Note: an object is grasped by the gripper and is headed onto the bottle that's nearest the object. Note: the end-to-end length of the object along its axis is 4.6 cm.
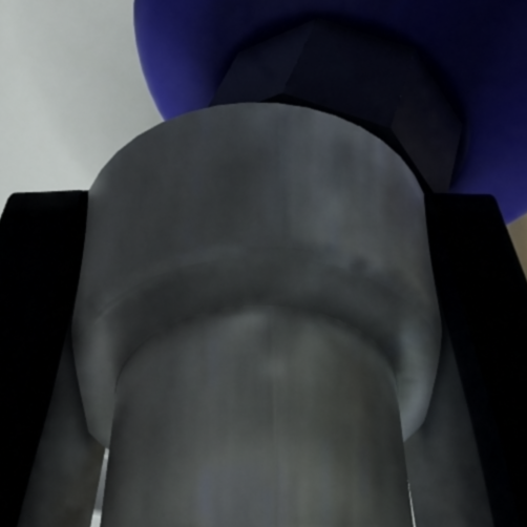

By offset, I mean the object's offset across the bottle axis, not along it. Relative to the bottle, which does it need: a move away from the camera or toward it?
toward

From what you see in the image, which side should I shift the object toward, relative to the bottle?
The right

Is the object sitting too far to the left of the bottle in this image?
Yes

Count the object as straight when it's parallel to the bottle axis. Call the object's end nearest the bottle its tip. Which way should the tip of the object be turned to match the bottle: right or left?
Right

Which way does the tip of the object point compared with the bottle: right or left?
Left
